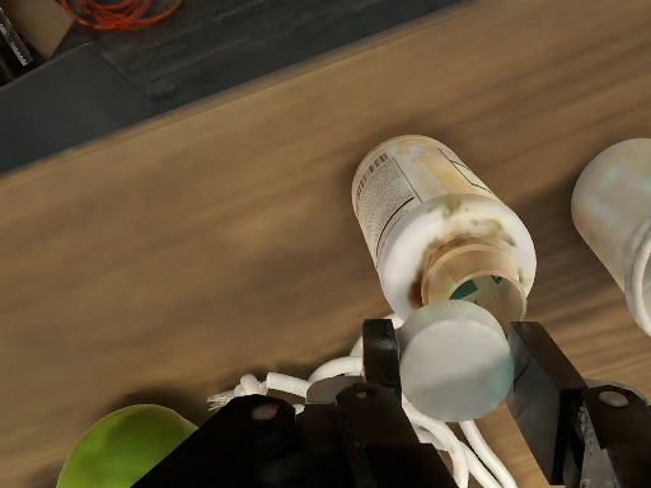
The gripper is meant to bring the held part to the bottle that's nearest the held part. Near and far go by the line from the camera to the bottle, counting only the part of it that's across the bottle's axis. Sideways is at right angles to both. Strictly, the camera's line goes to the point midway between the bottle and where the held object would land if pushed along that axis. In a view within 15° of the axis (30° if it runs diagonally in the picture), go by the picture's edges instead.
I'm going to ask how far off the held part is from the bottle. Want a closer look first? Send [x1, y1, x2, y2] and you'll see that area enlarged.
[330, 210, 600, 480]
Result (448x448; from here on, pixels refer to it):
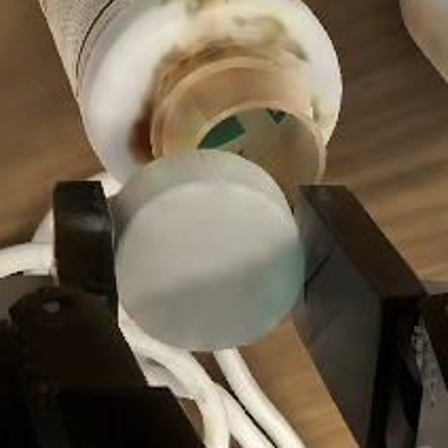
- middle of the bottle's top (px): (255, 167)
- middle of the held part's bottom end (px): (197, 233)
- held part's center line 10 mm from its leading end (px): (207, 266)
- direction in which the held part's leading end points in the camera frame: [0.03, -0.30, 0.95]
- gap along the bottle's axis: 3.2 mm
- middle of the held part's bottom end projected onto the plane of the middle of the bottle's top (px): (192, 222)
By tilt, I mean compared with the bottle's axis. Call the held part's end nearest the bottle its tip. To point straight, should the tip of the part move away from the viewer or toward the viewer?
toward
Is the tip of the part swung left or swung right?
It's swung right.
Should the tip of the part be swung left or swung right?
It should be swung left.
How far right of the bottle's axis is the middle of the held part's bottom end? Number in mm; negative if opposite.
-11.9
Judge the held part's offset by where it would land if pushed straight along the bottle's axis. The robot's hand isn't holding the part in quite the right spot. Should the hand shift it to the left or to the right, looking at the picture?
It should shift it to the right.
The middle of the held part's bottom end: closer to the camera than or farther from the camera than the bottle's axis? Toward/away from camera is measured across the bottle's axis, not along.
farther
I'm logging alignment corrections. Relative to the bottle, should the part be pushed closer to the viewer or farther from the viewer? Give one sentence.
It should be pushed closer to the viewer.
